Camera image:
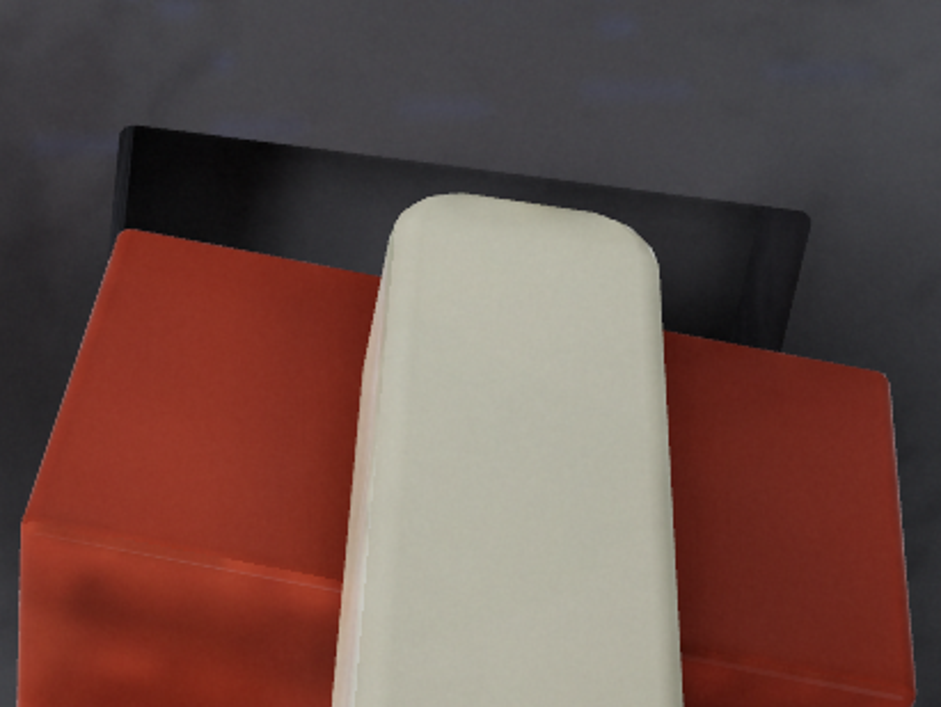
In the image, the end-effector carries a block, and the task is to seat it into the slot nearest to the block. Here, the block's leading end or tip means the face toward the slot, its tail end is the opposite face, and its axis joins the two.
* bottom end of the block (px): (476, 417)
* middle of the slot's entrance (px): (446, 315)
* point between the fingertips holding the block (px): (445, 478)
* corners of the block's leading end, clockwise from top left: (120, 221), (896, 369), (798, 594), (102, 459)
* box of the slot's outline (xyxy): [91, 123, 816, 492]
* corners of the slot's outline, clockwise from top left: (121, 123), (816, 212), (746, 492), (91, 413)
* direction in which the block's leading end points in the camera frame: [0.13, -0.62, 0.78]
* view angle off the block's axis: 48 deg
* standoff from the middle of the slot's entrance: 19.5 mm
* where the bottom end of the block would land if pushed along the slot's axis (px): (466, 299)
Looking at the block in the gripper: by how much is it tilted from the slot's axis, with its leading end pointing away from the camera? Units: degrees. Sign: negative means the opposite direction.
-15
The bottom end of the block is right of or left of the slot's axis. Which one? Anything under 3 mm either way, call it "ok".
ok
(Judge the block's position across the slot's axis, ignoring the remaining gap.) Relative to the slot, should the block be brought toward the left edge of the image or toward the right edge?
It should be brought toward the left edge.
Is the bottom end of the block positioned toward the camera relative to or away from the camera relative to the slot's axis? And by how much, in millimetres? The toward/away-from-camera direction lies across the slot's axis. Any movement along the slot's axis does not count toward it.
1.4 mm toward
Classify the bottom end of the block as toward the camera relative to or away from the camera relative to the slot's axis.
toward
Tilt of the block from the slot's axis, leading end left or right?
right
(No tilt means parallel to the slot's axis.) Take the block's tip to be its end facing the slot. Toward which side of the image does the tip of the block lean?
Right
